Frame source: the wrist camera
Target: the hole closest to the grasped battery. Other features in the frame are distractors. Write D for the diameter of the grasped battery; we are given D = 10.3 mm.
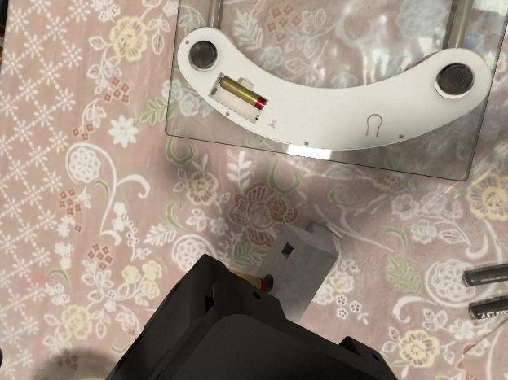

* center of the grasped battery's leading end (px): (263, 287)
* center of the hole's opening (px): (267, 283)
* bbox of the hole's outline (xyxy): [262, 274, 273, 293]
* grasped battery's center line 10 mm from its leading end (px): (253, 284)
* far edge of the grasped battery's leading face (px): (259, 285)
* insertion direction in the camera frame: [0.82, 0.40, 0.42]
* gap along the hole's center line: 2.7 mm
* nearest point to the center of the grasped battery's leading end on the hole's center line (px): (264, 282)
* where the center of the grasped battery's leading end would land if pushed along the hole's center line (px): (266, 288)
